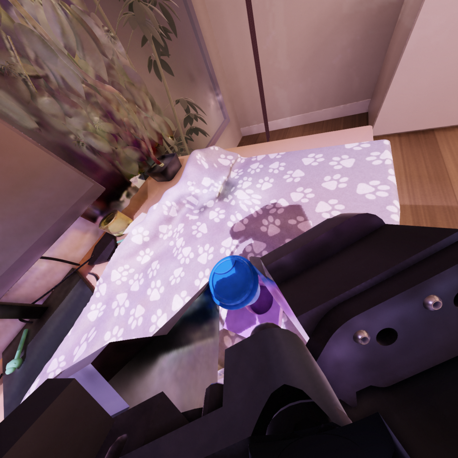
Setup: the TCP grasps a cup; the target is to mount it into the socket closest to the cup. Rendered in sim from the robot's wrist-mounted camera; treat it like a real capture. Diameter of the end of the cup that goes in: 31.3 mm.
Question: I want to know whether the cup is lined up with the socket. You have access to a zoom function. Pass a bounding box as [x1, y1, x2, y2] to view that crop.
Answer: [190, 250, 290, 350]
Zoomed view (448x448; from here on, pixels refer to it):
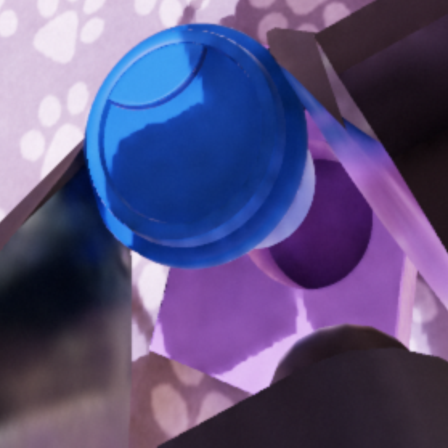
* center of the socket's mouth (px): [300, 208]
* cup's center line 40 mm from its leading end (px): [186, 132]
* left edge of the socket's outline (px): [234, 212]
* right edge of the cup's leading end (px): [316, 172]
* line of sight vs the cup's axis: 18°
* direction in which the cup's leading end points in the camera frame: [0.36, 0.51, 0.78]
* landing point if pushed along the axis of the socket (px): [279, 195]
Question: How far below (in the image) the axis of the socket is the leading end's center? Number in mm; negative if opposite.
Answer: -3
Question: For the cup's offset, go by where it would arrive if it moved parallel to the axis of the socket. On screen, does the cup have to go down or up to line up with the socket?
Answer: Down
